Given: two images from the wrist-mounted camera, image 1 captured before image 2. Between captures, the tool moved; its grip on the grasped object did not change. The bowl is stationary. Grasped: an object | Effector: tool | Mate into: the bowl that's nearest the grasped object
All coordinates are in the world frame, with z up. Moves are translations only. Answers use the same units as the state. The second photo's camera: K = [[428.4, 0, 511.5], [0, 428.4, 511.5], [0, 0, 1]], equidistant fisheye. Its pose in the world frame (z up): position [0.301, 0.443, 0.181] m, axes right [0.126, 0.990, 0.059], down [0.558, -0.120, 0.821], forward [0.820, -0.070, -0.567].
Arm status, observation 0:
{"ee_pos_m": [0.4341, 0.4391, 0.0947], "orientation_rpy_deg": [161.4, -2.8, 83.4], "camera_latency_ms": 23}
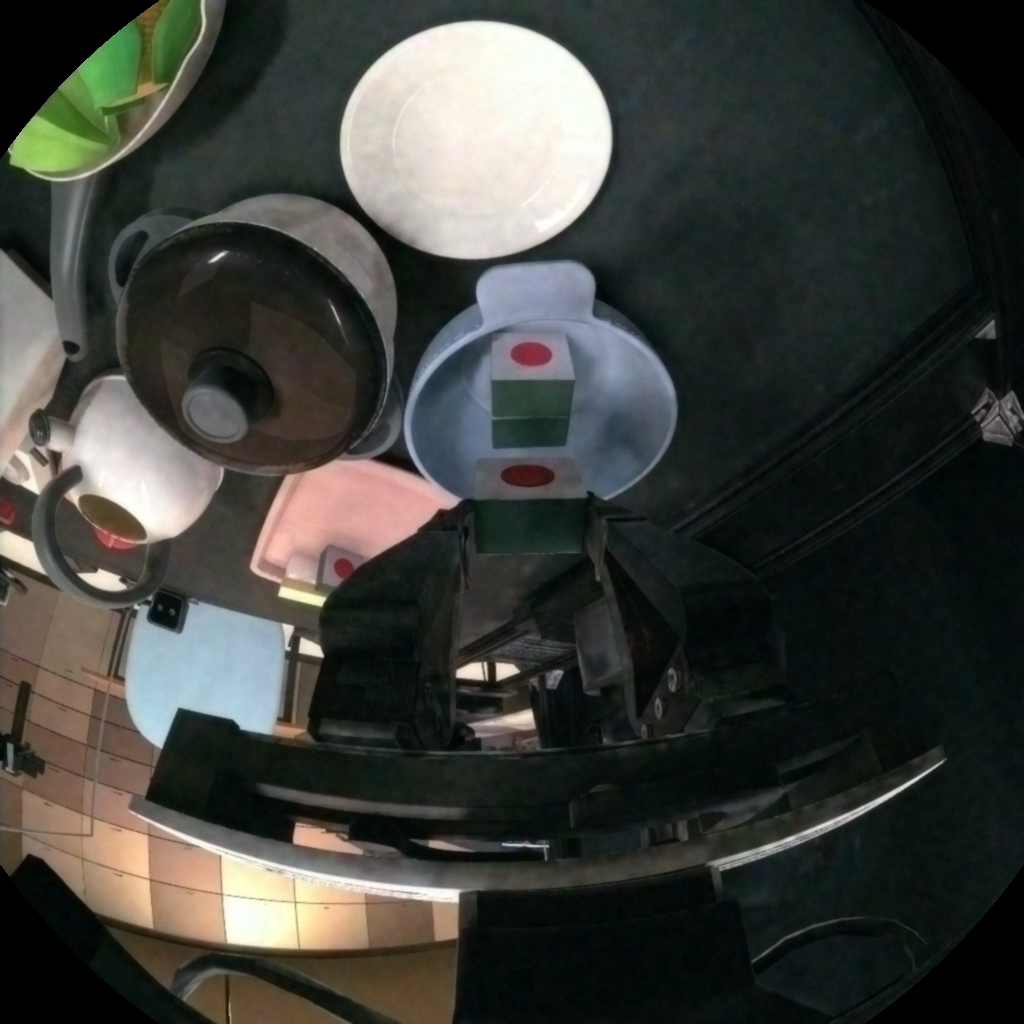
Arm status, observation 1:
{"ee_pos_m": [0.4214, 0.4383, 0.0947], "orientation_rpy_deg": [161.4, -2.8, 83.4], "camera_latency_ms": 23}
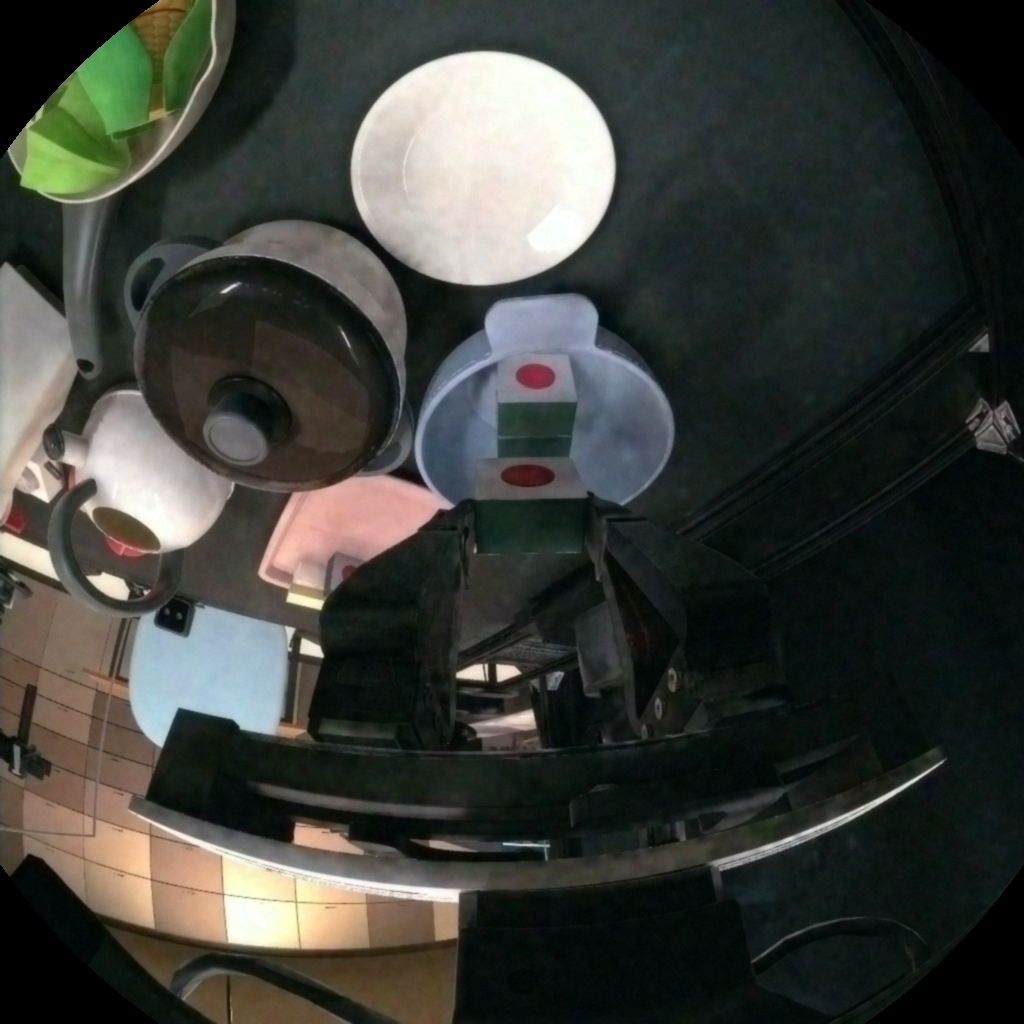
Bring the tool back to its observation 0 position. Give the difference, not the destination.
[0.0127, 0.0008, 0.0000]
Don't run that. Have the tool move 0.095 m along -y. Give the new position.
[0.4214, 0.3433, 0.0947]
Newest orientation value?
[161.4, -2.8, 83.4]
